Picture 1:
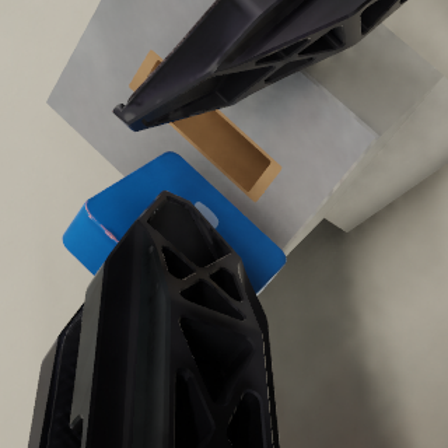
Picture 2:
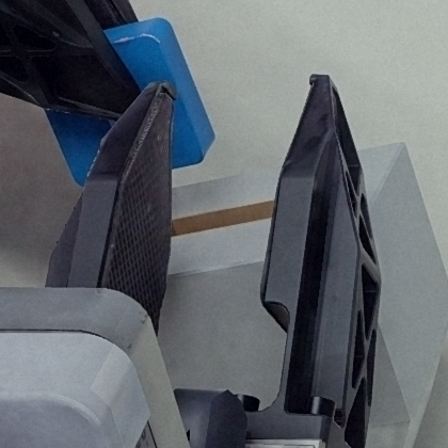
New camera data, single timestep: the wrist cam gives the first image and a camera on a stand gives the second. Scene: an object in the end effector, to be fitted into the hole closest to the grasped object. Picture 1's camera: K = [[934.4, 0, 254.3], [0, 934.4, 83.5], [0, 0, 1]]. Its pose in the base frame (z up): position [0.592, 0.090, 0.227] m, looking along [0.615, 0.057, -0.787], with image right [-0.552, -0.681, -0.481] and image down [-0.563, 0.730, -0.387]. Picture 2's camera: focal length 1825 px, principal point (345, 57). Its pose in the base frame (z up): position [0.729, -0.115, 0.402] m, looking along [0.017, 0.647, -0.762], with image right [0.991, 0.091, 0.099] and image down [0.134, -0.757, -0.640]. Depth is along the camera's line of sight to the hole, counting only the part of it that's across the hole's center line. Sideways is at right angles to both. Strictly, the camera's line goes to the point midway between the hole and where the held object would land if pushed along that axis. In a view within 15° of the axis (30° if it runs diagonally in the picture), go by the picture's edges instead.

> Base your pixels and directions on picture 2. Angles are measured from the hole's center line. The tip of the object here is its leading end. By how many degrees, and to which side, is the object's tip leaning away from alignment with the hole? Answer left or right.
2 degrees, right
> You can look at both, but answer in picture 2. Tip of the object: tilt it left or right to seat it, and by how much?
Left by 2°
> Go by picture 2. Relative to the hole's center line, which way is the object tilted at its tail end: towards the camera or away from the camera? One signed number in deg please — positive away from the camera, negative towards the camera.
-4
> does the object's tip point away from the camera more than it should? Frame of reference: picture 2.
yes
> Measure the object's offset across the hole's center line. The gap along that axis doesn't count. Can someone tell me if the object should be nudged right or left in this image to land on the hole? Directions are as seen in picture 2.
It should be nudged right.
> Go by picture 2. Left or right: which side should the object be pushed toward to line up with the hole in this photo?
right
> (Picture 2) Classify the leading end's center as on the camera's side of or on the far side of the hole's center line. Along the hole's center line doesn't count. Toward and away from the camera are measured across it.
Far side
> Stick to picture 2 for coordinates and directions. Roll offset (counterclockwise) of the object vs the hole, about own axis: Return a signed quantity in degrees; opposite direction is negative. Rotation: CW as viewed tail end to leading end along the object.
0
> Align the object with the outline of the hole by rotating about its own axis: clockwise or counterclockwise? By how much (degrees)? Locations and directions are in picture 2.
0°
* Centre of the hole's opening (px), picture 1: (203, 125)
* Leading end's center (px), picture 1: (219, 216)
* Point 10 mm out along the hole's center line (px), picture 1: (177, 141)
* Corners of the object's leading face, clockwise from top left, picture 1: (173, 147), (290, 256), (264, 285), (151, 178)
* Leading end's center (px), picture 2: (148, 166)
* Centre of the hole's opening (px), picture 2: (231, 216)
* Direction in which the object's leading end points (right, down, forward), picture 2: [0.32, 0.88, 0.34]
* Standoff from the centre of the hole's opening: 14.0 mm
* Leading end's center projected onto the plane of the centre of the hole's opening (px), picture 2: (168, 222)
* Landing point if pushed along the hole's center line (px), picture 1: (252, 189)
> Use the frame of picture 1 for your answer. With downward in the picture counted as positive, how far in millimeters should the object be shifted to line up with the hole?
-17.0 mm
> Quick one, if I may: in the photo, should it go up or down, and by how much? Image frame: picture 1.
Up, 17.0 mm
